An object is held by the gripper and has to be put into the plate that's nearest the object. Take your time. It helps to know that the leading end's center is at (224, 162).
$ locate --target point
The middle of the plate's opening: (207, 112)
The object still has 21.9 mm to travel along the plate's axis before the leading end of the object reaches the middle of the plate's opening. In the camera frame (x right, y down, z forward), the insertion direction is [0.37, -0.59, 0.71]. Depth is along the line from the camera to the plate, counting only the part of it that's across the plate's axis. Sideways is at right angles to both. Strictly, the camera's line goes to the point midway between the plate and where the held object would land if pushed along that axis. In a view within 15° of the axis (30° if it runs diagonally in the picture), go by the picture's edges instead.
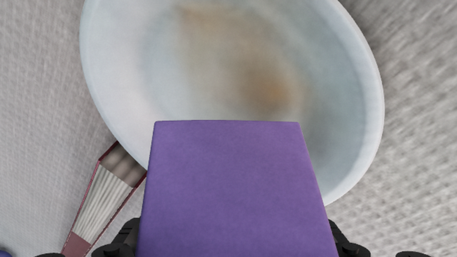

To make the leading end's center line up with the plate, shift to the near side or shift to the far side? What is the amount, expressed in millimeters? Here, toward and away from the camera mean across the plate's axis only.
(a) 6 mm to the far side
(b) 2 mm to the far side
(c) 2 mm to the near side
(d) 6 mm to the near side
c
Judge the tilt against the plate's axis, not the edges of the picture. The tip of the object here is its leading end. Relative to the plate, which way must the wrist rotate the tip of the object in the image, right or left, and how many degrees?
Right, 26.2 degrees
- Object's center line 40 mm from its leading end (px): (226, 239)
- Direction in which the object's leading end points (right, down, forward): [-0.03, -0.78, 0.63]
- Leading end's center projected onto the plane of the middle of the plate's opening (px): (239, 136)
